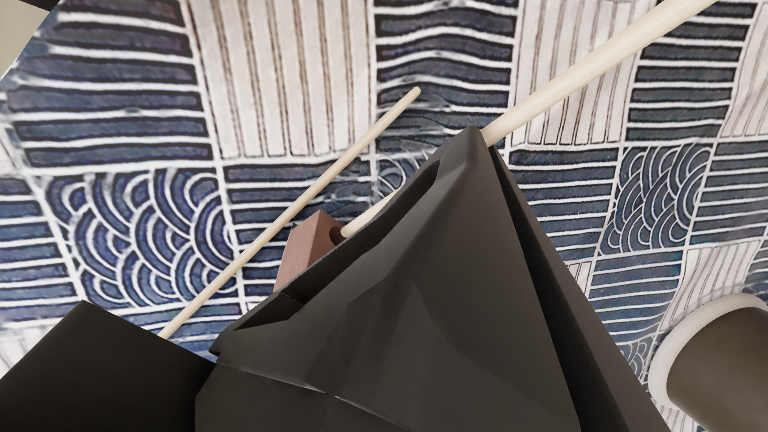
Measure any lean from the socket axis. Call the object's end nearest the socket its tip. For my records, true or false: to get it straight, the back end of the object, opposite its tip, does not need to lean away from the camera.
False
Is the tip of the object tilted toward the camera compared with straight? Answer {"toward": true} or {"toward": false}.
{"toward": false}
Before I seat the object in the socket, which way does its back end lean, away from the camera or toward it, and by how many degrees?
Toward the camera, by 16 degrees.
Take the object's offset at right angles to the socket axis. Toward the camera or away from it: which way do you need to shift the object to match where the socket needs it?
Toward
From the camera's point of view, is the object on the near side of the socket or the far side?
The far side.
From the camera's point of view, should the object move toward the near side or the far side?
Toward the near side.
